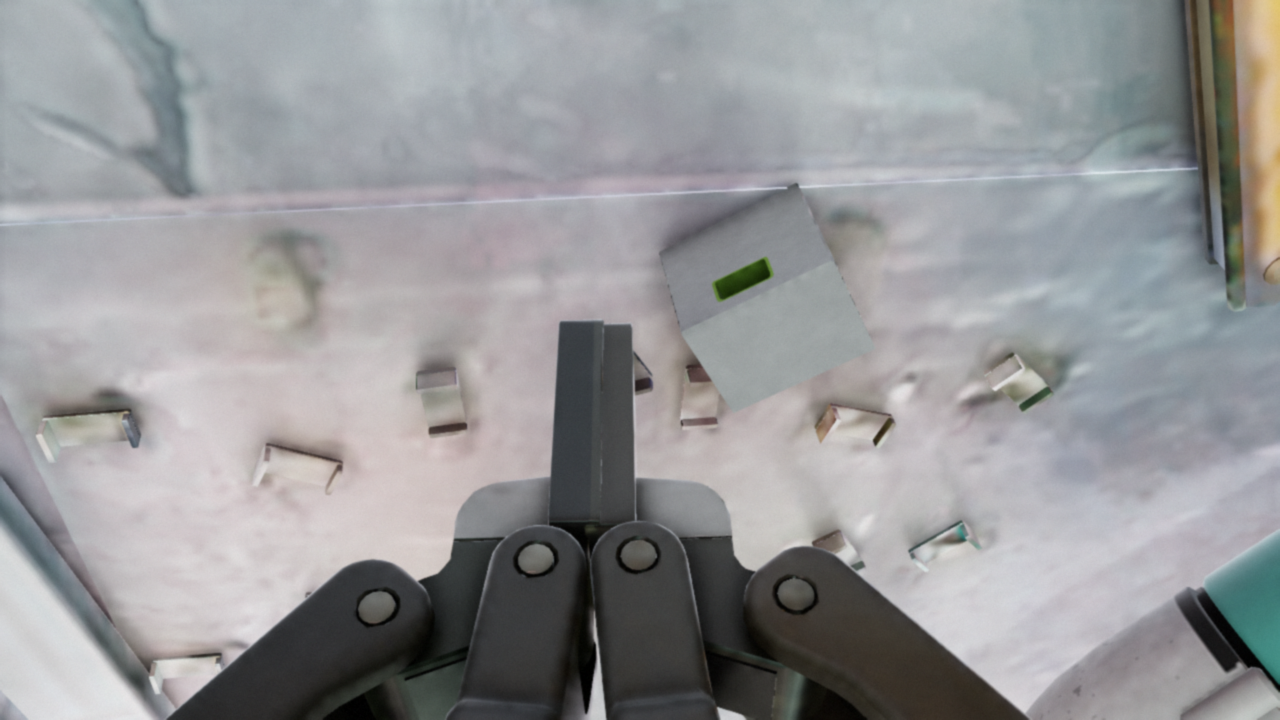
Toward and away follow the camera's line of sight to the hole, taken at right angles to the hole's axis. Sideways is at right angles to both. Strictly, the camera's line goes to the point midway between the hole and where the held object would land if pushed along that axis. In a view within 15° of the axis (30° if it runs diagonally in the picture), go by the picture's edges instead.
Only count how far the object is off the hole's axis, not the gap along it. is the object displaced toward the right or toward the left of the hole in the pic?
toward the left
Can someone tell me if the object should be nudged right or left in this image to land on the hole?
It should be nudged right.
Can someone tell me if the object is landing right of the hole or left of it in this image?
It's landing left of it.
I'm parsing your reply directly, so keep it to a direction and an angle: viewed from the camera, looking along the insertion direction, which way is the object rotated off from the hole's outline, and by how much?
clockwise 13°
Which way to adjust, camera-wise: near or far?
Far.
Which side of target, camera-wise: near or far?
Near.
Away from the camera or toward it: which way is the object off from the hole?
toward
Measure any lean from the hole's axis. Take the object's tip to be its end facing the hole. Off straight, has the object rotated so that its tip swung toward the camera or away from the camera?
Away from the camera
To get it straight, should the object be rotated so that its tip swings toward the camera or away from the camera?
Toward the camera
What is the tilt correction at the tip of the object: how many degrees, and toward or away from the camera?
8° toward the camera
